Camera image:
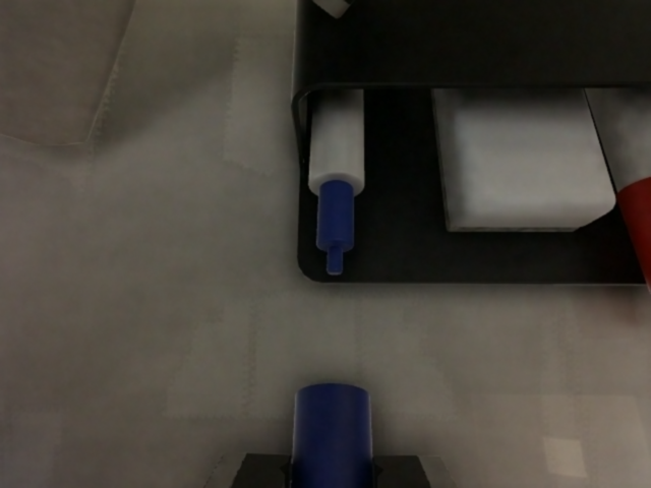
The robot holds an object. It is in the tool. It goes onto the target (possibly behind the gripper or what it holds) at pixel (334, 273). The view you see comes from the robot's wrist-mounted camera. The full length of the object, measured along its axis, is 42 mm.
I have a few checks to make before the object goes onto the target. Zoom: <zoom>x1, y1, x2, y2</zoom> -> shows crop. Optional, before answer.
<zoom>100, 130, 450, 480</zoom>
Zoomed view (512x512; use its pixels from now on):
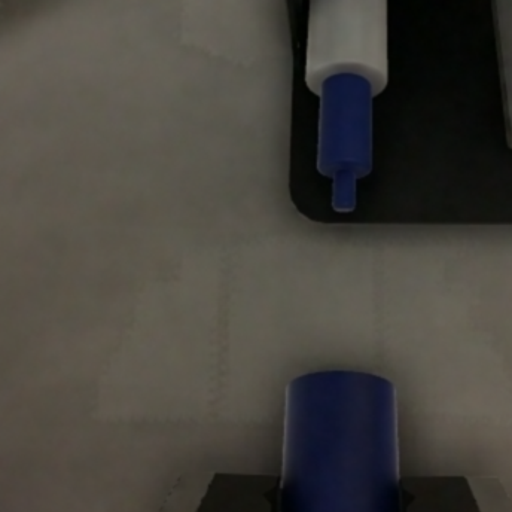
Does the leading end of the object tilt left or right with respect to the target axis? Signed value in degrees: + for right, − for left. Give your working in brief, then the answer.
Leading end at (340, 390)
10 mm back along its center line: (340, 454)
If it were straight, that would be at (340, 455)
The difference has a component of 0.0 px right
At about 6.08 px/mm, that's 0.0 / 6.08 = 0.0 mm
Its back end leans asin(0.0 / 10) = 0° that way
So: 0
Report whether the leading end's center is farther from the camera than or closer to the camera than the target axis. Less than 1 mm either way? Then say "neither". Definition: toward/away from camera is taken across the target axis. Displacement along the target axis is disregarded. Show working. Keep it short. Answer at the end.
Leading end at (340, 390), target at (343, 210)
Gap along the axis ≈ 32.4 mm
Pushed straight on, it lands at (342, 210)
Its miss has a component of 0.0 px closer to the camera
Scale that way ≈ 1.33 px/mm
Offset = 0.0 / 1.33 = 0.0 mm
So: neither
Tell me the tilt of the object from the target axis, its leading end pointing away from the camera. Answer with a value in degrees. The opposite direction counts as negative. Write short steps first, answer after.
If it were straight, the object would be seen about 94° from end-on
It's seen about 72° from end-on
Its back end leans 94 - 72 = 22° closer to the camera, so its leading end points farther from the camera
So: +22
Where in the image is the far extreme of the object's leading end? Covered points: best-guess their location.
(340, 407)
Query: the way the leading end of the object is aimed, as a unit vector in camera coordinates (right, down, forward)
[0.02, -0.75, 0.66]
